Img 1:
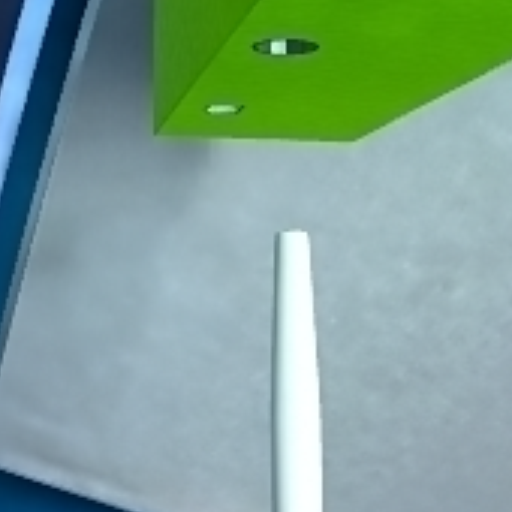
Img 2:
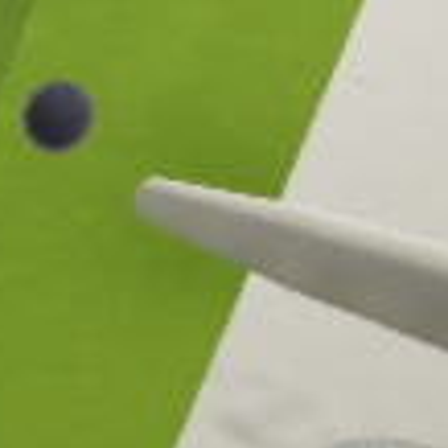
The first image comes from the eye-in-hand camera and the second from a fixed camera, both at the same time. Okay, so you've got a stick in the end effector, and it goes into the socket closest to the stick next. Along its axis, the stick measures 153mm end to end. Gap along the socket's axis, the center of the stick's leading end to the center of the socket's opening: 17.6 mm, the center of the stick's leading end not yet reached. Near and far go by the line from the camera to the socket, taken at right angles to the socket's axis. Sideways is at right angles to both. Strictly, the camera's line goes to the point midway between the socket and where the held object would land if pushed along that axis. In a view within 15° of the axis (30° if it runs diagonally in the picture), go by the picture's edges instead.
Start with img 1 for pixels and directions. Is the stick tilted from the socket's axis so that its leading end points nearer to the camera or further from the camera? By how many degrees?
Further, 4 degrees
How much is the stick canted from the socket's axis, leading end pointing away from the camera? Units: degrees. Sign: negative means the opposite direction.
+4
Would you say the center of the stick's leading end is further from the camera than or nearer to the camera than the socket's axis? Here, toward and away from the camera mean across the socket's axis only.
Further
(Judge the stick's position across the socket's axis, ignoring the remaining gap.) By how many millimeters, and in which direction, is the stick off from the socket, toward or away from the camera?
3 mm away from the camera
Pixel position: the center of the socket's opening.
(285, 47)
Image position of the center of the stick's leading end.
(291, 229)
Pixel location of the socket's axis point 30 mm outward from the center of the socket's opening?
(286, 357)
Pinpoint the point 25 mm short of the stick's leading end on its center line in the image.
(296, 485)
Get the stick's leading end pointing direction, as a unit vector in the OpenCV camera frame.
[-0.02, -1.00, 0.02]
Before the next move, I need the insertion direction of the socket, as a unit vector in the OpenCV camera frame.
[0.00, -1.00, -0.04]
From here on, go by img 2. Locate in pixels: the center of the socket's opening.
(57, 116)
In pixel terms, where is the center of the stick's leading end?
(151, 199)
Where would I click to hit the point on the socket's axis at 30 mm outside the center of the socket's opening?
(249, 192)
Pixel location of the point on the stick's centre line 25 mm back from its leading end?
(398, 281)
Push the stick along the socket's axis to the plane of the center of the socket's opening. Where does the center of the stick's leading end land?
(57, 154)
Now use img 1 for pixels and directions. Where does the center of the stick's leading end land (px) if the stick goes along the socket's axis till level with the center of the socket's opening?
(290, 55)
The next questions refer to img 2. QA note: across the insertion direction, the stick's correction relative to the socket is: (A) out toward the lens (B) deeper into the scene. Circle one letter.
A
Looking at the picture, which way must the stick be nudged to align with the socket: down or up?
Up
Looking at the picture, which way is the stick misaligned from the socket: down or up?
Down
